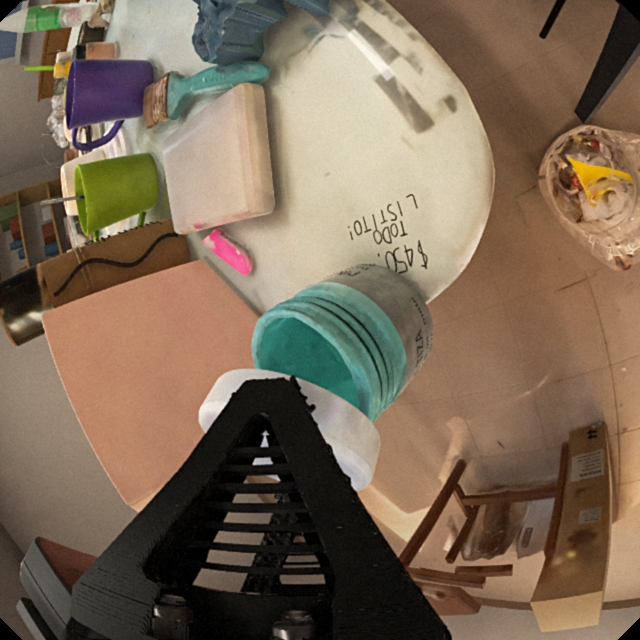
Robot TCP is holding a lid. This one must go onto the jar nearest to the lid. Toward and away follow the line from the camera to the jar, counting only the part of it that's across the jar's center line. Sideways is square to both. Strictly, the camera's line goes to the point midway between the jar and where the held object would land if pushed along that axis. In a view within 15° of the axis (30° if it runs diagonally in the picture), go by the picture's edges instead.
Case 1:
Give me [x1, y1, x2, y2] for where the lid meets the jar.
[150, 230, 510, 590]
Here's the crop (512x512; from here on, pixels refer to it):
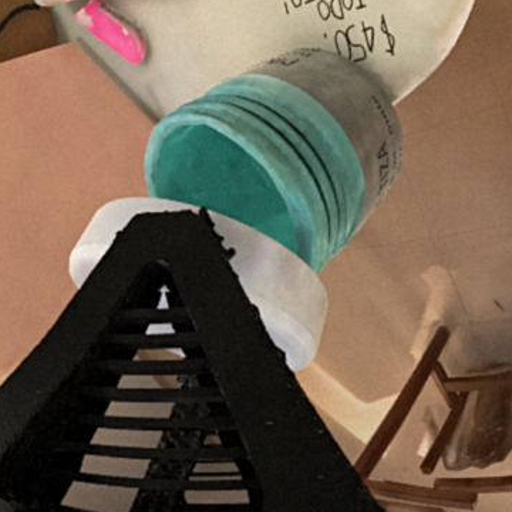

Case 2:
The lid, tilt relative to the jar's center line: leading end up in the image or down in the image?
up

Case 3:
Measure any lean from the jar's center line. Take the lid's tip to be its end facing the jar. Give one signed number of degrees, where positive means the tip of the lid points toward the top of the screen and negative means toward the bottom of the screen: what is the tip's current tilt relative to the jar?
25
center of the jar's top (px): (216, 216)
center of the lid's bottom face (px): (204, 276)
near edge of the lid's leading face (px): (267, 235)
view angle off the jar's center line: 56°
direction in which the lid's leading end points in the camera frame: [0.30, -0.66, 0.69]
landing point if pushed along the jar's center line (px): (241, 245)
